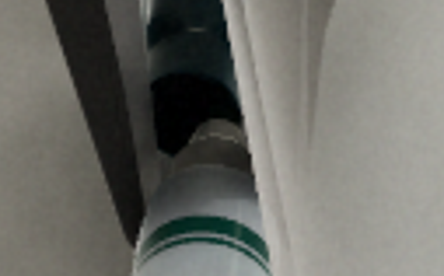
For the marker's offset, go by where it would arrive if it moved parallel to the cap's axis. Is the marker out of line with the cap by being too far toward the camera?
Yes
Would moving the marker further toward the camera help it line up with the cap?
No
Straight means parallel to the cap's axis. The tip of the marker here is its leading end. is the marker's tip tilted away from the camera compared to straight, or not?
yes
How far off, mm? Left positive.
-4.3 mm
